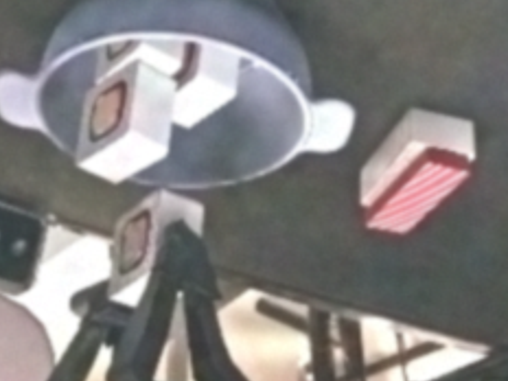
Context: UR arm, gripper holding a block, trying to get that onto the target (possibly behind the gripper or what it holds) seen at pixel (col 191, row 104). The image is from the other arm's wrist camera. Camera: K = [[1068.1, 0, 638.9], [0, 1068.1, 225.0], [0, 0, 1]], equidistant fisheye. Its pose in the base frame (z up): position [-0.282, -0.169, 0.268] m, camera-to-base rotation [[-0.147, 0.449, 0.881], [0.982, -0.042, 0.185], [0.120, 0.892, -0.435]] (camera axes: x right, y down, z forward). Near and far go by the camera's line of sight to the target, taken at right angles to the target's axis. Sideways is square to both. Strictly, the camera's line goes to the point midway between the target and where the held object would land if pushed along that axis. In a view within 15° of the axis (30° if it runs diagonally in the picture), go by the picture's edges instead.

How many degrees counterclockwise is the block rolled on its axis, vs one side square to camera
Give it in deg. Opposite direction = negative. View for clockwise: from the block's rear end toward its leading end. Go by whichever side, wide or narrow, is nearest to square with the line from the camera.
-29
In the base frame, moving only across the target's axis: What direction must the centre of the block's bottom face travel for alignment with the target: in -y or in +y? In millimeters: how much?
10.4 mm +y
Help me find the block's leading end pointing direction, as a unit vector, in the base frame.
[0.01, 0.01, -1.00]
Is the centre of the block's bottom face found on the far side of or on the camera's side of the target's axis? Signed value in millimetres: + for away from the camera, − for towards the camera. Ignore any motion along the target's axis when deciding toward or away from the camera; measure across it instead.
6.1
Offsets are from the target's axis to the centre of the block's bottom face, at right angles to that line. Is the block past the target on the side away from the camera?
Yes
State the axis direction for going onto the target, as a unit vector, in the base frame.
[0.00, 0.00, -1.00]
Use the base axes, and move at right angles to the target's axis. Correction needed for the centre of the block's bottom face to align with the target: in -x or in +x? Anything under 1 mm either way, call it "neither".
-x
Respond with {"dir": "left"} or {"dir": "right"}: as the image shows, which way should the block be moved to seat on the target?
{"dir": "right"}
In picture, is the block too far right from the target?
No
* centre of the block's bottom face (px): (159, 209)
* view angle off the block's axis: 63°
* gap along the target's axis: 48.6 mm
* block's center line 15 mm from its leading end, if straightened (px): (156, 242)
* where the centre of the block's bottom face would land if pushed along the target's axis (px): (170, 109)
